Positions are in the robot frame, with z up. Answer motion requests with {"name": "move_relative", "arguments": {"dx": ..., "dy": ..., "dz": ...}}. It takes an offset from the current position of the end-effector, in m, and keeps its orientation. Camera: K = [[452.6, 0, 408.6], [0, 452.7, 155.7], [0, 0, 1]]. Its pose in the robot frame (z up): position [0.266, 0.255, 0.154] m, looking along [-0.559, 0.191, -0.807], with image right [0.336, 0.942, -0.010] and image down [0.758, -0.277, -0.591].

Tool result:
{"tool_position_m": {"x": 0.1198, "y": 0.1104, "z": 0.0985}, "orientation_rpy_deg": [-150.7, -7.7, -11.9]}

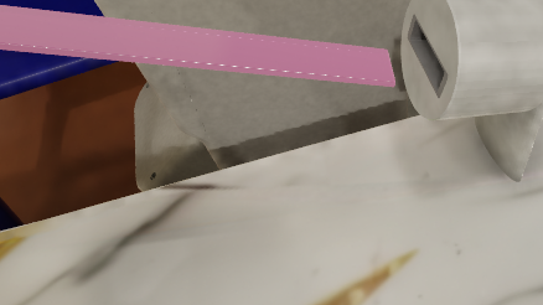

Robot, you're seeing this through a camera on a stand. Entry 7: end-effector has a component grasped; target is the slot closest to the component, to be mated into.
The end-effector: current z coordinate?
0.0985
